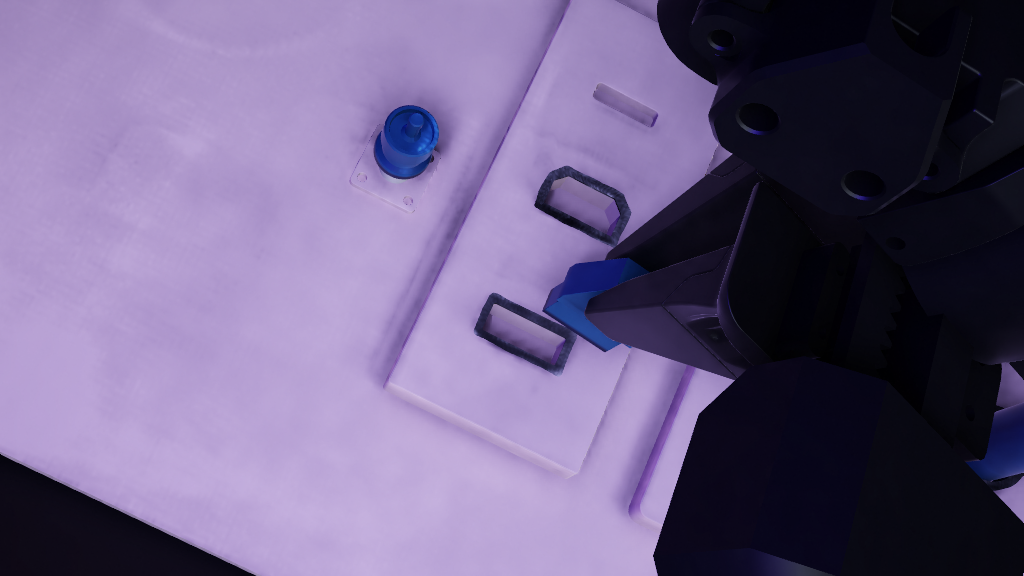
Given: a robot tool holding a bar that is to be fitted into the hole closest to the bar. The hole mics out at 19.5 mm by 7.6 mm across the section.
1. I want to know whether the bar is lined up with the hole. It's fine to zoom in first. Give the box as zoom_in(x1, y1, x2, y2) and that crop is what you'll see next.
zoom_in(450, 190, 730, 470)
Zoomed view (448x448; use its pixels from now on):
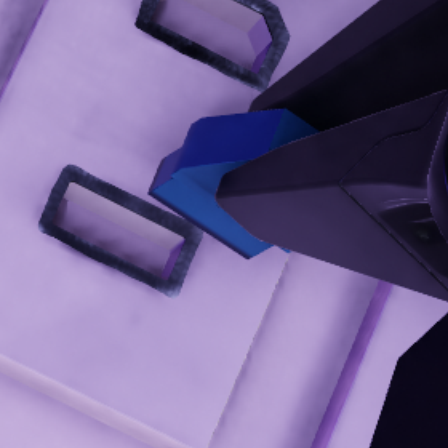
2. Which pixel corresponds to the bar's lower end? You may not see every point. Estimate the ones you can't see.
(204, 209)
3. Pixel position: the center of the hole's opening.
(119, 230)
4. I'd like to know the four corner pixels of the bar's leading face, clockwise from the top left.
(161, 159), (261, 225), (248, 260), (147, 193)
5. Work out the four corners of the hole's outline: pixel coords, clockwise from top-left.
(70, 178), (187, 237), (168, 282), (50, 223)
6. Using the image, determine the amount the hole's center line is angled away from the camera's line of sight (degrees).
19°
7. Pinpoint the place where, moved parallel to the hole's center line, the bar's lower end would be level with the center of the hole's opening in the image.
(191, 221)
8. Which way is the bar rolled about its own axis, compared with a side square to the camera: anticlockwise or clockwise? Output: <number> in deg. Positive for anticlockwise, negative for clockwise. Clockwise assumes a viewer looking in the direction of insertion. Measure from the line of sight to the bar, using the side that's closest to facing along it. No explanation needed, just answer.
31
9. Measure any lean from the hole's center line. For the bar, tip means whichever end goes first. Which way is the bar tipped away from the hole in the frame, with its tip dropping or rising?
dropping
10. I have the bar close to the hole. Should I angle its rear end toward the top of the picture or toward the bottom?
Bottom
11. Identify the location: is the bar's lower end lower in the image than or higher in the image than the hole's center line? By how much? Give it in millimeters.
higher, 1.9 mm
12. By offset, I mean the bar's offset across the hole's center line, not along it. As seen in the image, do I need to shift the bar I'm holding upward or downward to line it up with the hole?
downward
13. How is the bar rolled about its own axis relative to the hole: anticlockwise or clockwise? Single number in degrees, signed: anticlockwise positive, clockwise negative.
-1
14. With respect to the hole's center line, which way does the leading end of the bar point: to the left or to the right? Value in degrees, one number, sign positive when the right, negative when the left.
-16
